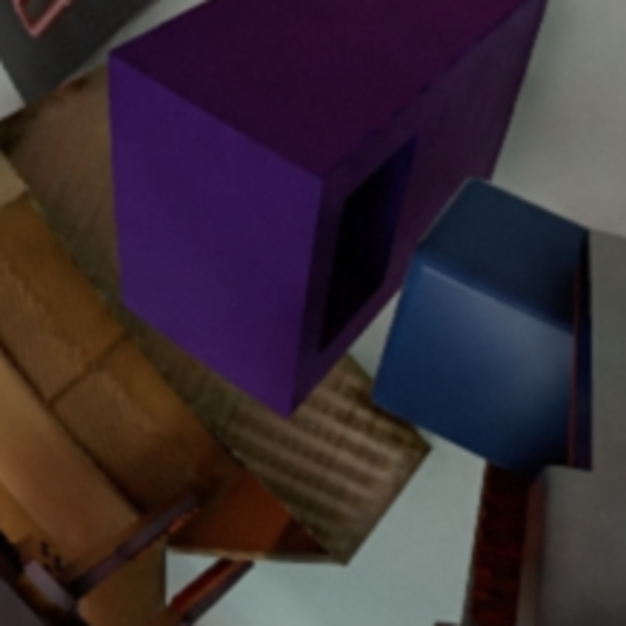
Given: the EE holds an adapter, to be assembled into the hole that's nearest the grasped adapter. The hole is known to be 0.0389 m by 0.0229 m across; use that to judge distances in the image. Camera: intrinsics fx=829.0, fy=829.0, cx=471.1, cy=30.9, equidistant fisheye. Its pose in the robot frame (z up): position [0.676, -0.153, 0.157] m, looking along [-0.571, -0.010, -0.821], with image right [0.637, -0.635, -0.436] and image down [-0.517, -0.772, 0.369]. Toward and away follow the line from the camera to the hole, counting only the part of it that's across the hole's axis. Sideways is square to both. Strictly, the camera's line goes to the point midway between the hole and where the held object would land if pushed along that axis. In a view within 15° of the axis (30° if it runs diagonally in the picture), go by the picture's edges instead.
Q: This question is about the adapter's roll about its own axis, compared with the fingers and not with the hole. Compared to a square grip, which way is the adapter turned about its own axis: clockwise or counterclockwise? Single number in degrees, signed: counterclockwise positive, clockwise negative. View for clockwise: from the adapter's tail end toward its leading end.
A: -1.8
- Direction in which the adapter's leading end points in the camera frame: [-0.89, -0.39, 0.23]

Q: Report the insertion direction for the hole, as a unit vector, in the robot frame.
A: [-0.51, 0.86, 0.00]

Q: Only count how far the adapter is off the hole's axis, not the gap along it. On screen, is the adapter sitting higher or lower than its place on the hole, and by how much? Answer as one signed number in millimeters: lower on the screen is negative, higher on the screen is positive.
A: -2 mm
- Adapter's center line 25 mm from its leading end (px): (557, 359)

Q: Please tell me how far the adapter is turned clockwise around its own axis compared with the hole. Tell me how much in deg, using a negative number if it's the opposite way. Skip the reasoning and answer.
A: 2.1
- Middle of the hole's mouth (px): (366, 248)

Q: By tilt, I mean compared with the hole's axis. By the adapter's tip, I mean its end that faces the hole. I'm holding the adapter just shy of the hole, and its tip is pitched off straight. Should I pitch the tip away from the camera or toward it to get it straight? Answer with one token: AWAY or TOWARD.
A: AWAY

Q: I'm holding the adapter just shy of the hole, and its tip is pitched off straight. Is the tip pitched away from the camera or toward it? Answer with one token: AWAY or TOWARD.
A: TOWARD
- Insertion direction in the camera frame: [-0.87, -0.40, 0.28]

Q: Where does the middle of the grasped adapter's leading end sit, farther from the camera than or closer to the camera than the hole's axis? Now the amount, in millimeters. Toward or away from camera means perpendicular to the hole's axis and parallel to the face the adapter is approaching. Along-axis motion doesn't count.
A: Closer, 8 mm

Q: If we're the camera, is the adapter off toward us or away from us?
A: toward us

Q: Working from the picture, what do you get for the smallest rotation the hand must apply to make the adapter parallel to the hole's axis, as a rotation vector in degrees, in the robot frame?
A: [-3, -2, 1]

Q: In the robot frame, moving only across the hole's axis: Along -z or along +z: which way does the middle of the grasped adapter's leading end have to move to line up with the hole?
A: -z
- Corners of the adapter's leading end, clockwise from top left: (462, 170), (413, 321), (361, 395), (404, 243)

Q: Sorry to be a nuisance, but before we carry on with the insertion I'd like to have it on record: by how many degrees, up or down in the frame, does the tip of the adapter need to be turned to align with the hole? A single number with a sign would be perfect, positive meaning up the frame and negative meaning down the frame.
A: +2.0°

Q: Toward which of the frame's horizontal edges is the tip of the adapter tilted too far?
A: Toward the bottom edge
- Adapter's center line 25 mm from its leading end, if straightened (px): (554, 364)

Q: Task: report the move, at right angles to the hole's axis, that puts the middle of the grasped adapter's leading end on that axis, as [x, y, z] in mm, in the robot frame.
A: [-3.8, -2.3, -6.8]
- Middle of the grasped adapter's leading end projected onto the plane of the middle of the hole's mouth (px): (347, 253)
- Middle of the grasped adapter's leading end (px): (409, 288)
